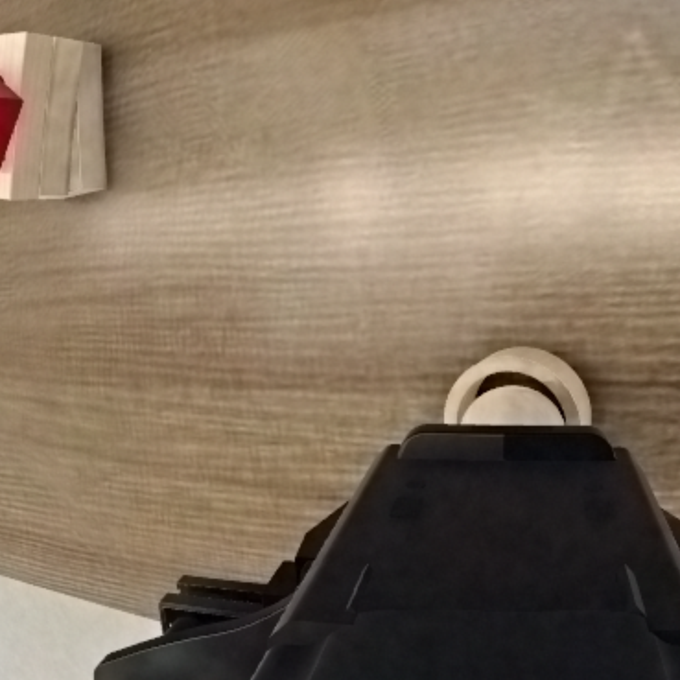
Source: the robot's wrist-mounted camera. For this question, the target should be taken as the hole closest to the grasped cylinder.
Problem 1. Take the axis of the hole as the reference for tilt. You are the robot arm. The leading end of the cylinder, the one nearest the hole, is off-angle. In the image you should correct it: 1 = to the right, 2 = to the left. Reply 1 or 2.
1
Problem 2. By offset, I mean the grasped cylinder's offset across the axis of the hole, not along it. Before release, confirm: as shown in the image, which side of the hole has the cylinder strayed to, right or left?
Right
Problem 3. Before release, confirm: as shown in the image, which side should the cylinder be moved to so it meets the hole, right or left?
Left
